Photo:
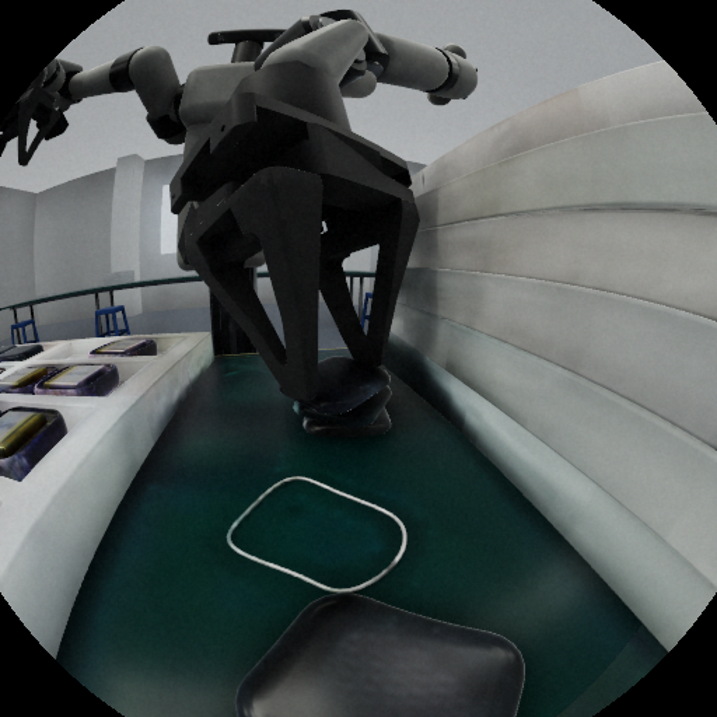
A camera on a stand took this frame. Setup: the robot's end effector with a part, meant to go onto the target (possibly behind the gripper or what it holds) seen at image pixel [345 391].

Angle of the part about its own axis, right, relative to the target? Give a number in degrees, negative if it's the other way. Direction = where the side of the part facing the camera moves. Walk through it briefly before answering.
Across its bottom, its midline runs from [305, 370] to [371, 396]
Matched to the target, that would run from [299, 374] to [376, 391]
So it's rolled about 15° left
So: -15
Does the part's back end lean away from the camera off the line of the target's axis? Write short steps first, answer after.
If it were straight, the part would be seen about 67° from end-on
It's seen about 63° from end-on
Its back end leans 67 - 63 = 4° toward the camera, so its bottom points away from the camera
So: No
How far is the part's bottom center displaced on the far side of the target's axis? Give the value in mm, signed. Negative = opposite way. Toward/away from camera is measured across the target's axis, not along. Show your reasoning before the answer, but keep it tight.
Bottom at [336, 382], target at [345, 391]
Gap along the axis ≈ 6.3 mm
Pushed straight on, it lands at [336, 395]
Its miss has a component of 3.9 px toward the camera
Scale that way ≈ 0.9 px/mm
Offset = 3.9 / 0.9 = 4.3 mm
So: -4.3
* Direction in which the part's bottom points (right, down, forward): [-0.04, 0.92, 0.38]
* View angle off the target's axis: 66°
